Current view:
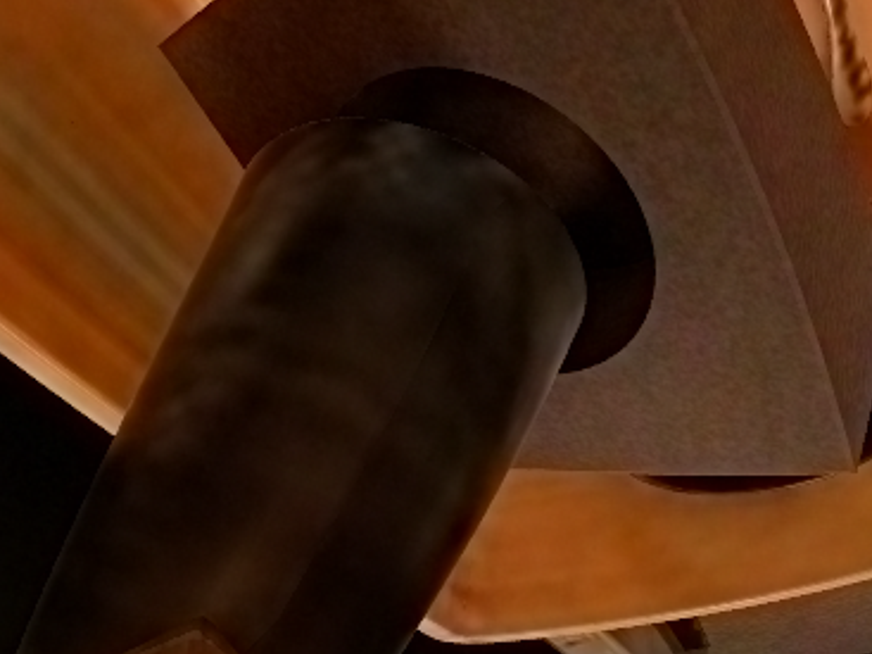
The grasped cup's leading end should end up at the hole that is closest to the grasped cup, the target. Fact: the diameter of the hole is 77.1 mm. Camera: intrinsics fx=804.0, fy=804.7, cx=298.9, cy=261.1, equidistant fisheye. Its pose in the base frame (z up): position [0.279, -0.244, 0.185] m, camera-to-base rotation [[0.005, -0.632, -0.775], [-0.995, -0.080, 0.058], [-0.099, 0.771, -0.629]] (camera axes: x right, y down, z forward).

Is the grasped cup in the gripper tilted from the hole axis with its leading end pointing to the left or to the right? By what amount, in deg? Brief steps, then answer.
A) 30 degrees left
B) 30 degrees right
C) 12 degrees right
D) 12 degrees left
Leading end at [404, 263]
50 mm back along its center line: [302, 470]
If it were straight, that would be at [250, 435]
The difference has a component of 62.6 px to the right
At about 5.78 px/mm, that's 62.6 / 5.78 = 10.8 mm
Its rear end leans asin(10.8 / 50) = 12° that way, so its leading end points to the left
Final answer: D

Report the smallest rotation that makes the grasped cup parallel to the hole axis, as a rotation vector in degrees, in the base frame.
[-12, 3, -1]

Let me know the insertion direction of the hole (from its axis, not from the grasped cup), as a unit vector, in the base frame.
[-0.04, -0.52, -0.85]

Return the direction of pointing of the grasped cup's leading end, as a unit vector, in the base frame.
[0.01, -0.33, -0.95]

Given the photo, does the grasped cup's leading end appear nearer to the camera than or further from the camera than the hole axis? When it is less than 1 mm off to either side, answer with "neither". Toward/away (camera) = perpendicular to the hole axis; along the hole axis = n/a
further
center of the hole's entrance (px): [475, 236]
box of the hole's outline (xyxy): [323, 67, 654, 374]
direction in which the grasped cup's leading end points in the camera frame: [0.42, -0.71, 0.56]
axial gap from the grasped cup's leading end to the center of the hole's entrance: 10.4 mm
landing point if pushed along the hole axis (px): [429, 234]
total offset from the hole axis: 11.7 mm
